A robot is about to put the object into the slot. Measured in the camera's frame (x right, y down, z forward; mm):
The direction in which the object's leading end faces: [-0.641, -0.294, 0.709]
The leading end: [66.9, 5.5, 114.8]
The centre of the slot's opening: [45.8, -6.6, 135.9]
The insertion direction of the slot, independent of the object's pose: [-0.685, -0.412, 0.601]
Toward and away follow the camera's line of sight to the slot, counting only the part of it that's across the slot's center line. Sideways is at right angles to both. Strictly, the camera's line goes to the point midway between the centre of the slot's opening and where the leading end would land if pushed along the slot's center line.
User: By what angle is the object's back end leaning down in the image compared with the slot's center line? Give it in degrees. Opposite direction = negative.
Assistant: -6
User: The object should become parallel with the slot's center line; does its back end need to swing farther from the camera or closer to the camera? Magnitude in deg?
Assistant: Farther, 7 deg
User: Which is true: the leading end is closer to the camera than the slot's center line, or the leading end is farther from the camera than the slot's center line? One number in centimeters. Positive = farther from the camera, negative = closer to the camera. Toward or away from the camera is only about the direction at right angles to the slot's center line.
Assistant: -0.2
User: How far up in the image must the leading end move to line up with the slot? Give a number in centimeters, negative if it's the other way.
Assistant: -0.1
